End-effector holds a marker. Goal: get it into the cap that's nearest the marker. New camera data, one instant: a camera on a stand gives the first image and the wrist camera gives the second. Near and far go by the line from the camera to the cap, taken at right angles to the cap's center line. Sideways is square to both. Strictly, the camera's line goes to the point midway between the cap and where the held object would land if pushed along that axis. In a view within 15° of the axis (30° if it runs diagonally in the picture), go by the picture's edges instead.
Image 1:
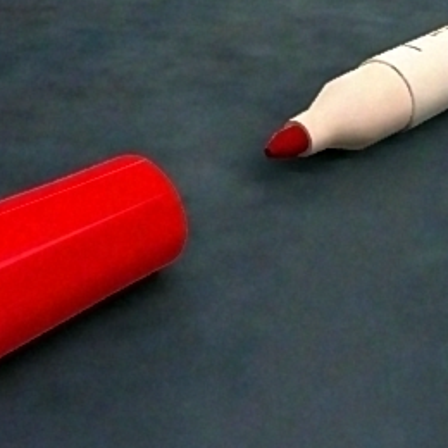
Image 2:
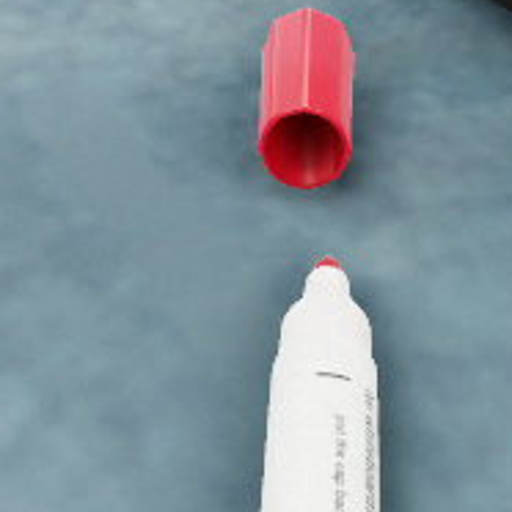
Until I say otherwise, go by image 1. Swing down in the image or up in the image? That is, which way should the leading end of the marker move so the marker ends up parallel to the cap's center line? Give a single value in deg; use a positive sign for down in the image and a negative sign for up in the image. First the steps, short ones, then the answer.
Leading end at [268, 152]
30 mm back along its center line: [398, 90]
If it were straight, that would be at [396, 94]
The difference has a component of 3.1 px up in the image
At about 5.46 px/mm, that's 3.1 / 5.46 = 0.6 mm
Its rear end leans asin(0.6 / 30) = 1° that way, so its leading end points down in the image
=> -1
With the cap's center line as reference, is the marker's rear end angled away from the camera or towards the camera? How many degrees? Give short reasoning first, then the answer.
Leading end at [268, 152]
30 mm back along its center line: [398, 90]
If it were straight, that would be at [396, 94]
The difference has a component of 3.8 px towards the camera
At about 3.99 px/mm, that's 3.8 / 3.99 = 1.0 mm
Its rear end leans asin(1.0 / 30) = 2° that way, so its leading end points away from the camera
=> towards, 2 degrees
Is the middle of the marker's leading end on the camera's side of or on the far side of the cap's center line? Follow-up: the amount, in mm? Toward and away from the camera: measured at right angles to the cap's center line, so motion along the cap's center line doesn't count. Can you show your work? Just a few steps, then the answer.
Image 1: leading end at [268, 152], cap at [146, 208]
Image 2: leading end at [328, 260], cap at [304, 150]
Let g be the gap along the axis, d the offset away from image 1's camera, and s the offset downward in image 1
s ≈ -0.1 mm
In image 1 it looks 18.2 mm out along the axis: 0.86 g - 0.51 d = 18.2
In image 2 it looks 15.7 mm out along the axis: 0.53 g + 0.52 d + 0.67 s = 15.7
Solving: g = 24.4 mm, d = 5.5 mm
=> far side, 5.5 mm
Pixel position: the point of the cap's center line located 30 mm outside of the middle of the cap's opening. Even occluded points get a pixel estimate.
[316, 131]
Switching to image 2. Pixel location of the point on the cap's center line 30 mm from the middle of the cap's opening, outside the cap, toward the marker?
[300, 264]
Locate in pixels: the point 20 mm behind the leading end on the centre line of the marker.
[325, 345]
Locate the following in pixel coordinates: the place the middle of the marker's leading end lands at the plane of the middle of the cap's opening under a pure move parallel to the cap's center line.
[329, 168]
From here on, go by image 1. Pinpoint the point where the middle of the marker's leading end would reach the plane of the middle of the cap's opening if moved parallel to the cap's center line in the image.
[124, 217]
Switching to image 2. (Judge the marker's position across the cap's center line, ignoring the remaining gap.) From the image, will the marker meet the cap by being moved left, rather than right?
Yes
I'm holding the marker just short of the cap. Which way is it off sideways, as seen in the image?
Right.
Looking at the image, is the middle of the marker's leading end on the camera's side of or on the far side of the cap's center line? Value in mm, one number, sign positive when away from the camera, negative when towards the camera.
3.3
